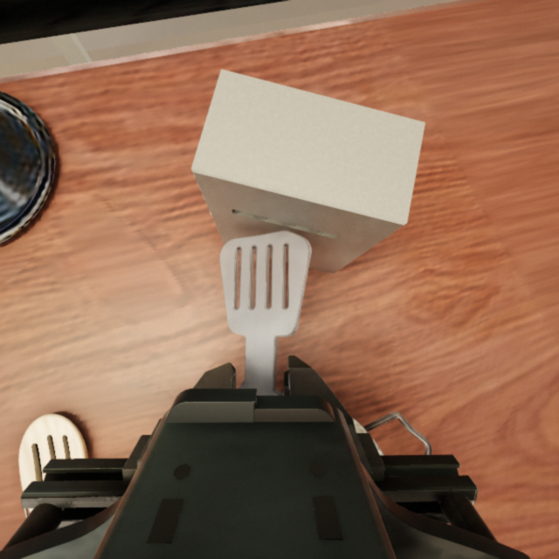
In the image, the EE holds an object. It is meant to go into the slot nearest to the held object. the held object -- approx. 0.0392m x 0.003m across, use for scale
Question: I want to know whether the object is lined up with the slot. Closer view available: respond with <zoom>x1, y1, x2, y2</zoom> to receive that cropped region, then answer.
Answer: <zoom>90, 140, 380, 430</zoom>
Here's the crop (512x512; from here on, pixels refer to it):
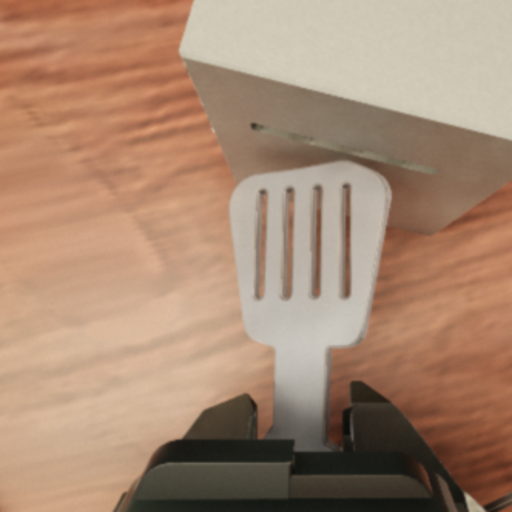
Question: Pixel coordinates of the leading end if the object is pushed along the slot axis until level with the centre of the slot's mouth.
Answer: (309, 152)
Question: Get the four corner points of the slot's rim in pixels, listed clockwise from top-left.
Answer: (250, 122), (440, 169), (435, 175), (251, 129)
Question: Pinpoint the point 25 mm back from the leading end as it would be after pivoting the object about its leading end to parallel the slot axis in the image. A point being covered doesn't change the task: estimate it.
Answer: (278, 272)
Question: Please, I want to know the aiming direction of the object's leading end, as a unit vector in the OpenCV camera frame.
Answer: [0.02, -0.99, 0.13]
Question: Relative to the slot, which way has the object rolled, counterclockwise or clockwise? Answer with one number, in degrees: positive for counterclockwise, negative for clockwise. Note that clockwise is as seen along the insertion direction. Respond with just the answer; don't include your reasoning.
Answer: 26
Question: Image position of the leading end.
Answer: (306, 164)
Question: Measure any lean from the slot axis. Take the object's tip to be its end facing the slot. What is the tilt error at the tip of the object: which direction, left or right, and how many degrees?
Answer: Left, 12°
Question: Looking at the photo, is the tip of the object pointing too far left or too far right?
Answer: It's pointing too far left.
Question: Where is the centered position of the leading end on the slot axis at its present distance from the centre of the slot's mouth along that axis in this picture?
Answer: (341, 161)
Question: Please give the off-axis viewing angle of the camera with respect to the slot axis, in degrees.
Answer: 71
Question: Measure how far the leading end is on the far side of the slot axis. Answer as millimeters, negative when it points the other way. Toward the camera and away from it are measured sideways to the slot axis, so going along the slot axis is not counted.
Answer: 8.6
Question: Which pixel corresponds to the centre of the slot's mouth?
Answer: (344, 149)
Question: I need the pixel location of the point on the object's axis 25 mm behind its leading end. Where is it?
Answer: (303, 275)
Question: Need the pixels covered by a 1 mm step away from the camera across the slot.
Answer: 1.5
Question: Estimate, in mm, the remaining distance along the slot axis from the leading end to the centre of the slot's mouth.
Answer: 2.8 mm
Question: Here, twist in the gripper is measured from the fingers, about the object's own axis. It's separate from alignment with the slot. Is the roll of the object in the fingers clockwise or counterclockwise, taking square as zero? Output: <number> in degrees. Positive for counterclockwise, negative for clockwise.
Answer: 25
